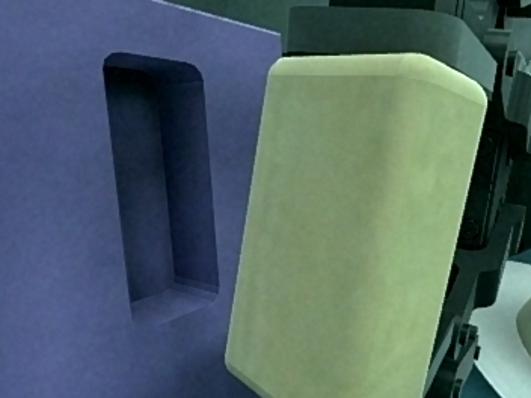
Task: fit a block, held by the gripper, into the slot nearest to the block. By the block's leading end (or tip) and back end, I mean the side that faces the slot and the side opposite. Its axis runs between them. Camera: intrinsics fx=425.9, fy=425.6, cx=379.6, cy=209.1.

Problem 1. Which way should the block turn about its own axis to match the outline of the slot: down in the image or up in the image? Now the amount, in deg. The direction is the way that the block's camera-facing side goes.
8° down

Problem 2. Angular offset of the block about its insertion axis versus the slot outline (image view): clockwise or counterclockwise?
clockwise

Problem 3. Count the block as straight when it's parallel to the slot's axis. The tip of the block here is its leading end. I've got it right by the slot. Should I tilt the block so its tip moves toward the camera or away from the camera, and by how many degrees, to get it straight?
Tip toward the camera, 8°

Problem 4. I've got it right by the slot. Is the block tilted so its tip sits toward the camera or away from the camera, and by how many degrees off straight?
Tip away from the camera, 8°

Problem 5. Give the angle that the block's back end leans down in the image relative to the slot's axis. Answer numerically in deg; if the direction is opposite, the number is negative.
10

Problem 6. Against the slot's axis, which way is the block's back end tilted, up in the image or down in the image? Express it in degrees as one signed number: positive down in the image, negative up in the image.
10

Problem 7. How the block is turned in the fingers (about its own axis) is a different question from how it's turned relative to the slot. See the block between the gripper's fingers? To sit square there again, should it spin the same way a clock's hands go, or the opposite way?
It should spin the opposite way to a clock's hands, by 6°.

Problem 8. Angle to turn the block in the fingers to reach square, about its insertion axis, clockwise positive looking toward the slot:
-6°

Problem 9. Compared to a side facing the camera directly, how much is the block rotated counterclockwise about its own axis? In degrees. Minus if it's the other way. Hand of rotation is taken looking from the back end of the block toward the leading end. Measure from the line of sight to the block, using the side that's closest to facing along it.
18
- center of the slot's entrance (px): (169, 193)
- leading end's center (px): (284, 219)
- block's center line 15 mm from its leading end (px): (360, 250)
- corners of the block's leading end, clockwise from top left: (264, 54), (346, 82), (300, 343), (217, 368)
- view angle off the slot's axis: 33°
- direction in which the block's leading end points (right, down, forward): [-0.75, -0.24, 0.61]
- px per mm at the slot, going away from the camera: 5.4
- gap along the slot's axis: 26.8 mm
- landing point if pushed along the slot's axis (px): (171, 205)
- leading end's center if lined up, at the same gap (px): (283, 204)
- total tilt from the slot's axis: 13°
